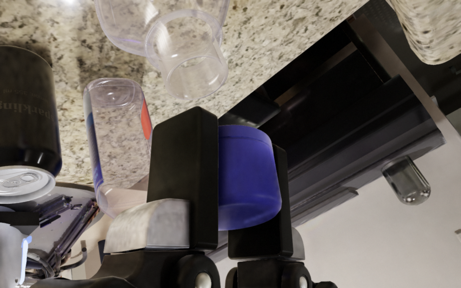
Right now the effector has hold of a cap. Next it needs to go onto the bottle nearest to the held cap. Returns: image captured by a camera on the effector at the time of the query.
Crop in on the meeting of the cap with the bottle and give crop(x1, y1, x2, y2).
crop(90, 0, 330, 240)
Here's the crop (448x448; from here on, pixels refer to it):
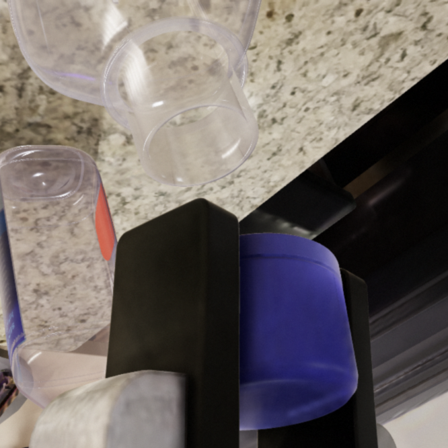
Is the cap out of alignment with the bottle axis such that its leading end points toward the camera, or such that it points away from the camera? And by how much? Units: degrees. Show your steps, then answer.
If it were straight, the cap would be seen about 63° from end-on
It's seen about 61° from end-on
Its tail end leans 63 - 61 = 2° toward the camera, so its leading end points away from the camera
Final answer: away, 2°
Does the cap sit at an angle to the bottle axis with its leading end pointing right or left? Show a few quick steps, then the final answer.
Leading end at [252, 279]
20 mm back along its center line: [265, 387]
If it were straight, that would be at [291, 382]
The difference has a component of 26.0 px left
At about 6.19 px/mm, that's 26.0 / 6.19 = 4.2 mm
Its tail end leans asin(4.2 / 20) = 12° that way, so its leading end points right
Final answer: right
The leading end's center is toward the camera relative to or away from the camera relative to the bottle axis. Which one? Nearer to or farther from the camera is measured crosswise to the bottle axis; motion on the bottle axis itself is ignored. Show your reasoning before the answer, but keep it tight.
Leading end at [252, 279], bottle at [200, 146]
Gap along the axis ≈ 33.6 mm
Pushed straight on, it lands at [201, 141]
Its miss has a component of 4.8 px toward the camera
Scale that way ≈ 3.25 px/mm
Offset = 4.8 / 3.25 = 1.5 mm
Final answer: toward
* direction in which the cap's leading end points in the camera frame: [-0.11, -0.86, 0.49]
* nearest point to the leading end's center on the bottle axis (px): [251, 284]
